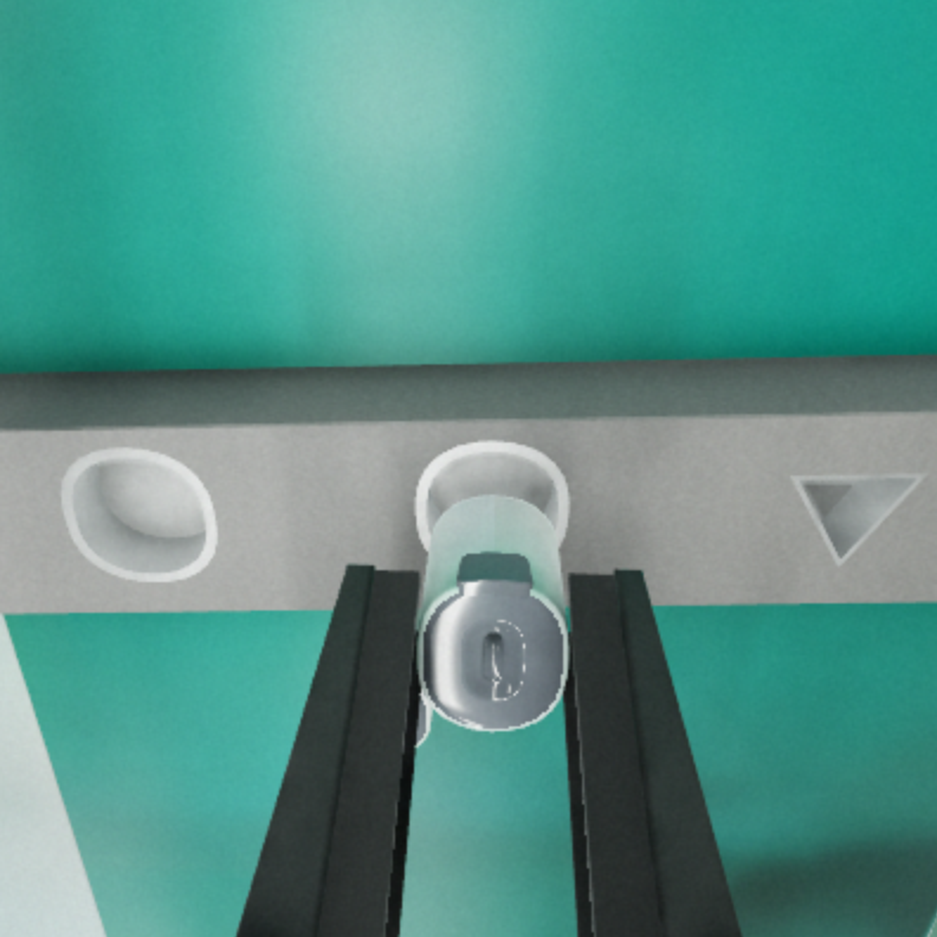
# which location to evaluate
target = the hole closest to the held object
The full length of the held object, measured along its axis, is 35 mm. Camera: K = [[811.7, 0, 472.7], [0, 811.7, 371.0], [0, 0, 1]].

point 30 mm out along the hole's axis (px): (493, 610)
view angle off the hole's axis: 37°
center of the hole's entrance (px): (492, 512)

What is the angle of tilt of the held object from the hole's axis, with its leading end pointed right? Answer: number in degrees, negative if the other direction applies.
1
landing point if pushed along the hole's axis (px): (493, 530)

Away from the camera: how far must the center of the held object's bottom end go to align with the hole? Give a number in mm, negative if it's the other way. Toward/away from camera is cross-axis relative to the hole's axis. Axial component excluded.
-4.9

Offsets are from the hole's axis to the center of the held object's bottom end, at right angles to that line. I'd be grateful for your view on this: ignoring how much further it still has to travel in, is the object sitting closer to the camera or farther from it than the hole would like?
farther
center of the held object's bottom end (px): (493, 561)
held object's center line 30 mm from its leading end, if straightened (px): (495, 672)
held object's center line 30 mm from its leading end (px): (492, 642)

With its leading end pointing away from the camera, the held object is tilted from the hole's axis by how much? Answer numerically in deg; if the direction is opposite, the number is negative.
12

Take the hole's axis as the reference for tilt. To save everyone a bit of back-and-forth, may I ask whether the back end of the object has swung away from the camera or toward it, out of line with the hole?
Toward
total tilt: 12°
